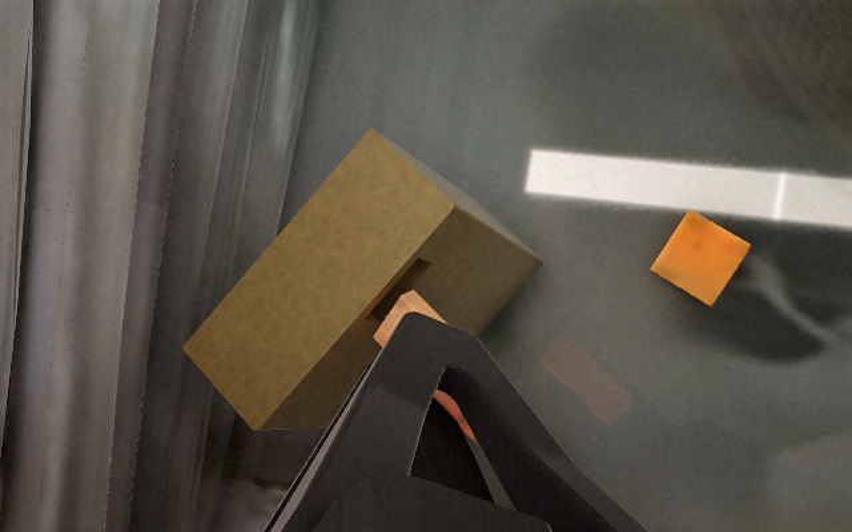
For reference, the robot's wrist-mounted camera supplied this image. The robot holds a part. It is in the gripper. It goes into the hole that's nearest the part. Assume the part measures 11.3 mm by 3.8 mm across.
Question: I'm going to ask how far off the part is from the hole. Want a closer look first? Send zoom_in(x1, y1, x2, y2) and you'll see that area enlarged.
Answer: zoom_in(270, 220, 440, 390)
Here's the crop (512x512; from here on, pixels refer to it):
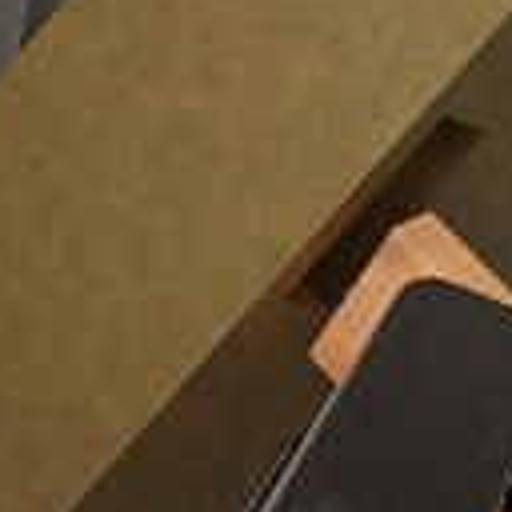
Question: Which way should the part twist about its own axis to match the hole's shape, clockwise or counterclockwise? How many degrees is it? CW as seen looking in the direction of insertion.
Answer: Clockwise, 24.5 degrees
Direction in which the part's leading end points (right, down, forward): [-0.69, -0.67, 0.28]
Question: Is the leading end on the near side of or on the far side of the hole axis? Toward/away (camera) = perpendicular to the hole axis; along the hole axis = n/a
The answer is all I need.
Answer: Near side
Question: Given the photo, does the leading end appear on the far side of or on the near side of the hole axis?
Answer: Near side
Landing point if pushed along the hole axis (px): (336, 250)
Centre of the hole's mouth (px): (385, 215)
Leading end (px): (368, 283)
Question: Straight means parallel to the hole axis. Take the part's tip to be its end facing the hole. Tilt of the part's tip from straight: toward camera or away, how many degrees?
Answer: Toward, 3.5°
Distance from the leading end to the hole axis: 4.1 mm
